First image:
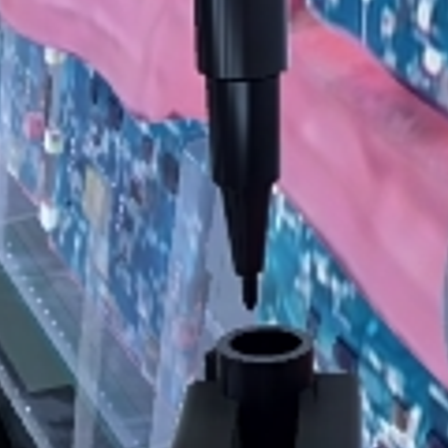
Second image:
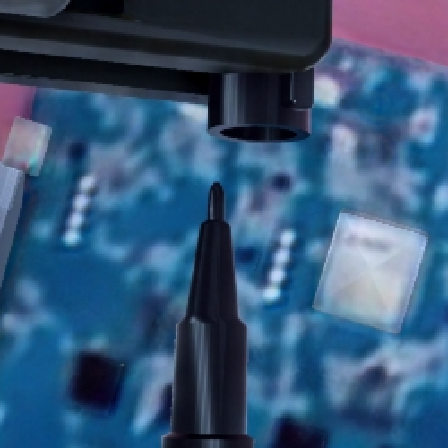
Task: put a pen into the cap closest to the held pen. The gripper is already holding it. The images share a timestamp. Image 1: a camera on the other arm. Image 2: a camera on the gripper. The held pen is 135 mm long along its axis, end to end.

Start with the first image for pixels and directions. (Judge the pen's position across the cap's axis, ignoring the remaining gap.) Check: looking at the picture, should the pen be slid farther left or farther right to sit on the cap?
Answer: Farther right
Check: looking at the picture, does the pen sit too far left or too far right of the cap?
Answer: Too far left
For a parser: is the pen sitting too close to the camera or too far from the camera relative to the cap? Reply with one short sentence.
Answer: It is too close to the camera.
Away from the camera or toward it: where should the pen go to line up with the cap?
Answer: Away from it
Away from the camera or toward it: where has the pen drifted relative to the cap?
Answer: Toward it
